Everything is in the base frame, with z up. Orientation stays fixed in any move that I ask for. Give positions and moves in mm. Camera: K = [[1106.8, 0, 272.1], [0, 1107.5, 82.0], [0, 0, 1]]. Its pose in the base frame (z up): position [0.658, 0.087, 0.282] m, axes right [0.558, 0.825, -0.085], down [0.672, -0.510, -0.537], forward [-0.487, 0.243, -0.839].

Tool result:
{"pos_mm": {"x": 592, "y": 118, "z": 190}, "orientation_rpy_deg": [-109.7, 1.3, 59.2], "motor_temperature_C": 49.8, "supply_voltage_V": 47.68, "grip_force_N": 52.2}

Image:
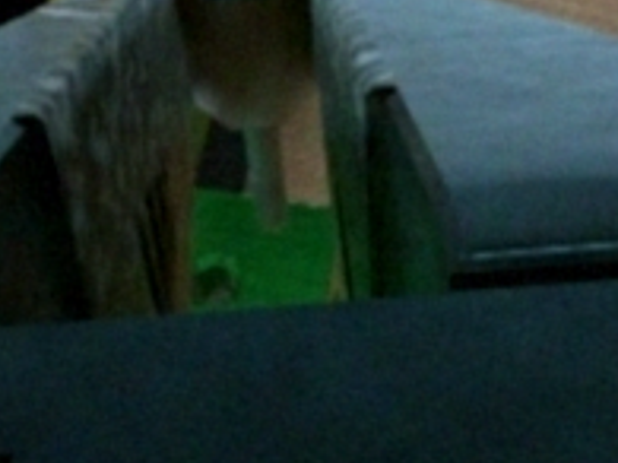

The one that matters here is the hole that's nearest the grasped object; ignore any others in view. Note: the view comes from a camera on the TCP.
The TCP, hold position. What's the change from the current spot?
{"x": 0, "y": 0, "z": 0}

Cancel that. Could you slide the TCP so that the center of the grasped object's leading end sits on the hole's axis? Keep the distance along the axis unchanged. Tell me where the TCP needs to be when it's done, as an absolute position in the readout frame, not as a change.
{"x": 592, "y": 107, "z": 190}
